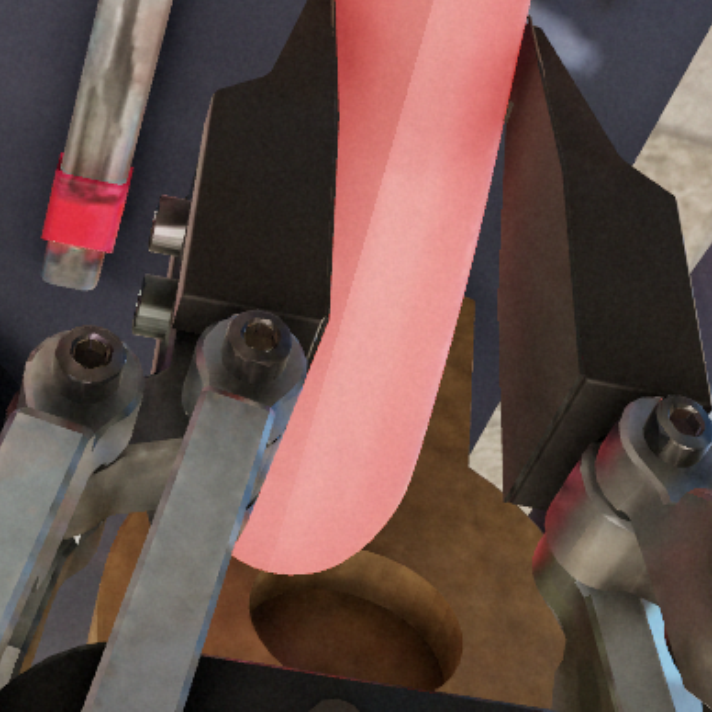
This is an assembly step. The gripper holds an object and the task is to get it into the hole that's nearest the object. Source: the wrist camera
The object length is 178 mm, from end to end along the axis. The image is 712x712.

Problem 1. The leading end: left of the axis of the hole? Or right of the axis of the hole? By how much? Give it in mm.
left, 14.7 mm
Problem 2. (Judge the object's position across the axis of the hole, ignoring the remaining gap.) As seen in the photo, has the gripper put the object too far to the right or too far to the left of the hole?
It has put it too far to the left.
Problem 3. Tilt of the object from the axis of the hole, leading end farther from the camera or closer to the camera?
closer
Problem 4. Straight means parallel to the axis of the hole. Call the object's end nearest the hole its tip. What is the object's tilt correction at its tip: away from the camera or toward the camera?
The tip needs 8.0° away from the camera.
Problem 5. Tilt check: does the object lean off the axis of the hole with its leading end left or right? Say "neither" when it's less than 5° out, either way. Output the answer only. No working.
neither
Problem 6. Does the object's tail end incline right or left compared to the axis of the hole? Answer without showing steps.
left
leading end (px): [274, 541]
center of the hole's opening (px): [356, 620]
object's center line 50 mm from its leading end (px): [353, 246]
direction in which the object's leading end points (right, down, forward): [-0.23, 0.90, 0.38]
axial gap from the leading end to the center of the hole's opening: 10.6 mm
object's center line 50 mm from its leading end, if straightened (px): [355, 282]
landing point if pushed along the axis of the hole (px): [259, 588]
